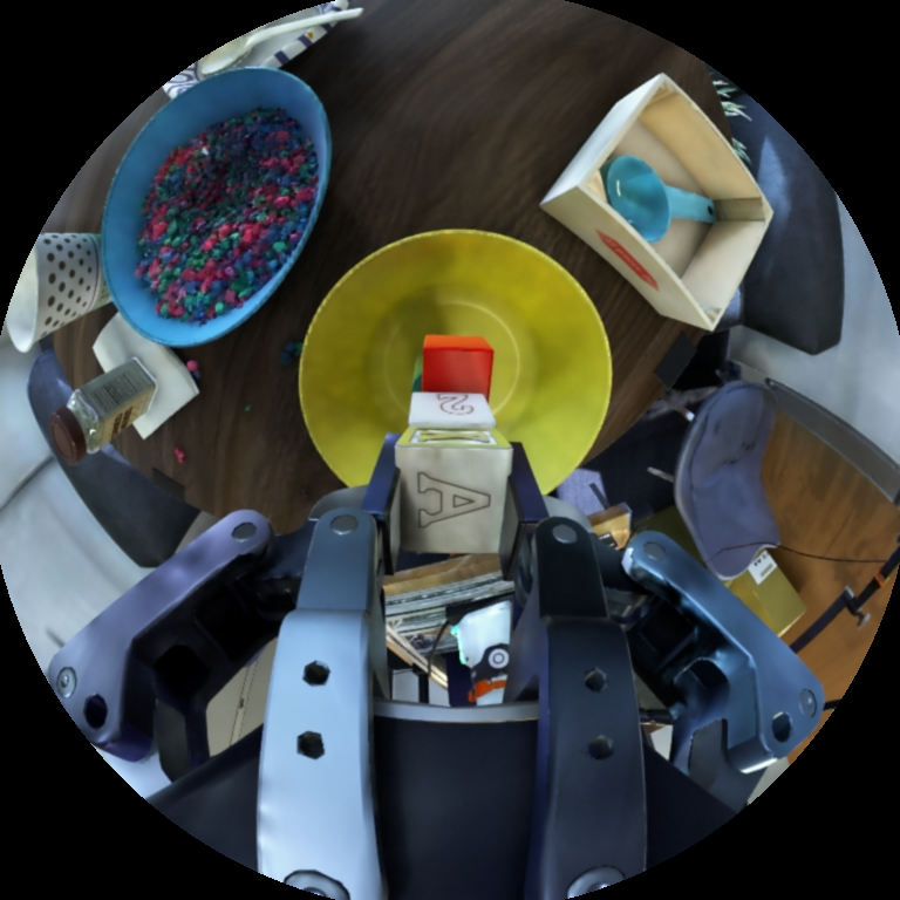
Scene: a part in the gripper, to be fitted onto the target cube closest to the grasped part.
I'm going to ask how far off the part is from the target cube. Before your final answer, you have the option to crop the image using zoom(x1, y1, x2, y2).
zoom(330, 380, 560, 610)
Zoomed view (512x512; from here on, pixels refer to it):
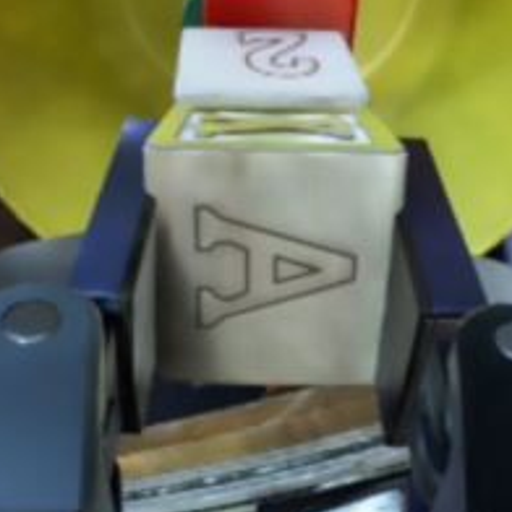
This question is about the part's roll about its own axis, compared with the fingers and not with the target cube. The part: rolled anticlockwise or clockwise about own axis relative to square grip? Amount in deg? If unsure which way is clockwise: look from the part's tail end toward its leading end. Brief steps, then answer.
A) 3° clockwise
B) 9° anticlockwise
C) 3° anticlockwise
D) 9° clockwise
Across its leading end, its midline runs from (175, 200) to (364, 202)
Square in the fingers, that would run from (175, 195) to (364, 207)
So it's rolled about 3° anticlockwise
=> C
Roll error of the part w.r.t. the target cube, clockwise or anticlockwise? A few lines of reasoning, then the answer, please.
Across its leading end, its midline runs from (175, 200) to (364, 202)
Matched to the target cube, that would run from (175, 197) to (364, 204)
So it's rolled about 2° anticlockwise
=> Anticlockwise
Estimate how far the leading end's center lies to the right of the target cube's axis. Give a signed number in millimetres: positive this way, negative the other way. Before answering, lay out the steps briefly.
Leading end at (270, 201), target cube at (268, 177)
Gap along the axis ≈ 6.2 mm
Pushed straight on, it lands at (267, 179)
Its miss has a component of 0.6 px to the left
Scale that way ≈ 6.2 px/mm
Offset = 0.6 / 6.2 = 0.1 mm
=> -0.1
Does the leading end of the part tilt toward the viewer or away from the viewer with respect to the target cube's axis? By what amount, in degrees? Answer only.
Away, 17°
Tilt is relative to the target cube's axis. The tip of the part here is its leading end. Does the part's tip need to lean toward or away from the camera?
It needs to lean toward the camera.
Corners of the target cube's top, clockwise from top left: (171, 93), (372, 97), (350, 249), (174, 248)
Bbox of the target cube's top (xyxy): [171, 93, 372, 249]
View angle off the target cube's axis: 33°
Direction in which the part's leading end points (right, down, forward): [-0.01, -0.24, 0.97]
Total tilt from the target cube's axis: 17°
